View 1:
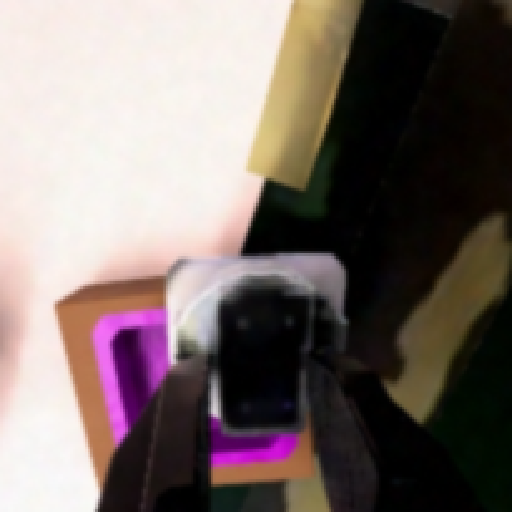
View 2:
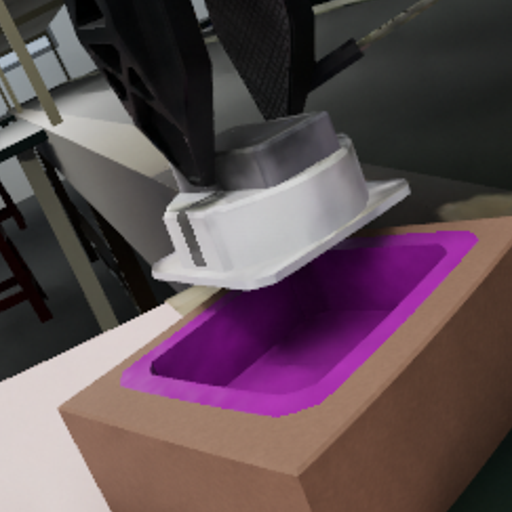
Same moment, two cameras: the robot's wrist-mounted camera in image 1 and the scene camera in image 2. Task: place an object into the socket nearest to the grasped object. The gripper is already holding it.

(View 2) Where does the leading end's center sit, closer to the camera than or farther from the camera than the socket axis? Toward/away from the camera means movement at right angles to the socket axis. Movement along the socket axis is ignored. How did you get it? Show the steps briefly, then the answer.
View 2: leading end at (282, 239), socket at (296, 311)
View 1: leading end at (254, 333), socket at (197, 390)
Let g be the gap along the axis, d the offset away from view 2's camera, and s the offset to the right in view 2
s ≈ 2.9 mm
In view 2 it looks 16.7 mm out along the axis: 0.92 g + 0.38 d = 16.7
In view 1 it looks -19.8 mm out along the axis: 0.45 g - 0.83 d + 0.34 s = -19.8
Solving: g = 6.4 mm, d = 28.5 mm
Answer: Farther
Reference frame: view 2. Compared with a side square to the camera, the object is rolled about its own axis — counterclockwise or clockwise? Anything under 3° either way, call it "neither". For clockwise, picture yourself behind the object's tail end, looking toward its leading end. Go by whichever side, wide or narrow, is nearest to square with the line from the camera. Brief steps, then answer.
Across its leading end, its midline runs from (198, 290) to (353, 194)
Square to the camera, that would run from (179, 276) to (383, 200)
So it's rolled about 35° counterclockwise
Answer: Counterclockwise
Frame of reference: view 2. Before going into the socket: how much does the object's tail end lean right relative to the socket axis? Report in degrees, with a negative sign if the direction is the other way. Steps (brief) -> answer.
Leading end at (282, 239)
50 mm back along its center line: (204, 36)
If it were straight, that would be at (193, 41)
The difference has a component of 12.1 px right
At about 4.43 px/mm, that's 12.1 / 4.43 = 2.7 mm
Its tail end leans asin(2.7 / 50) = 3° that way, so its leading end points left
Answer: +3
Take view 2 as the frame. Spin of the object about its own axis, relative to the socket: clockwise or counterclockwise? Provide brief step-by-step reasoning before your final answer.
Across its leading end, its midline runs from (198, 290) to (353, 194)
Matched to the socket, that would run from (205, 290) to (346, 194)
So it's rolled about 6° clockwise
Answer: Clockwise
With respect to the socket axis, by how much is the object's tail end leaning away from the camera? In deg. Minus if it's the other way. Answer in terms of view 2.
+1
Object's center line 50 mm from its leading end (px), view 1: (280, 421)
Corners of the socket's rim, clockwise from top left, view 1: (106, 329), (269, 311), (283, 447), (134, 460)
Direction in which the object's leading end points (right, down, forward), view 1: [-0.01, -0.30, 0.96]
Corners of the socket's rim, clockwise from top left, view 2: (136, 372), (293, 252), (458, 241), (300, 399)
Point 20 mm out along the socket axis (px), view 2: (260, 223)
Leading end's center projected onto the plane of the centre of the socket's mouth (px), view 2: (291, 263)
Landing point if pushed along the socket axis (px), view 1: (253, 327)
